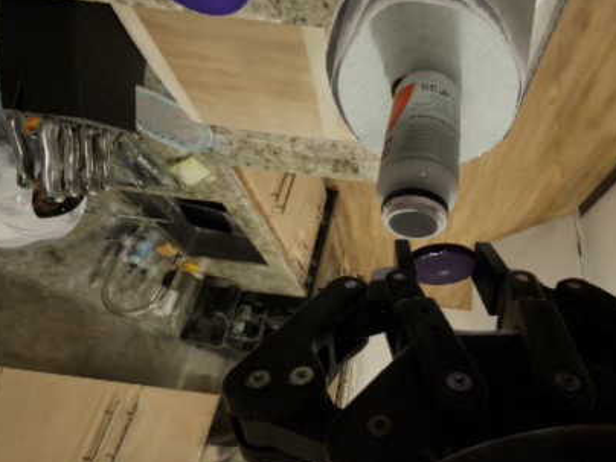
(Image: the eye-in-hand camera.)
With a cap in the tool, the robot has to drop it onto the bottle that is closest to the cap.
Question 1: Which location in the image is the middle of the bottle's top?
[413, 226]
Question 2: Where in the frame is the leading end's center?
[440, 262]
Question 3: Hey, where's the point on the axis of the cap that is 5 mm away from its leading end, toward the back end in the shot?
[441, 270]
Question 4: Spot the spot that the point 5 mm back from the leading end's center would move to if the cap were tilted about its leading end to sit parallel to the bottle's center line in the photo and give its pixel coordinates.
[440, 270]
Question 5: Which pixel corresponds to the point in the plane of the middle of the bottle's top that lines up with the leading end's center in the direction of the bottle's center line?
[443, 226]
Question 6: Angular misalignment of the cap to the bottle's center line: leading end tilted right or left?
Left
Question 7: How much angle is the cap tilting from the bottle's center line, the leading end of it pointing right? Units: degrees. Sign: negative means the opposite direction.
-7.1
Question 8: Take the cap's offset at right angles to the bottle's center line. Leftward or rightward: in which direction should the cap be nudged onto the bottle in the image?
Leftward
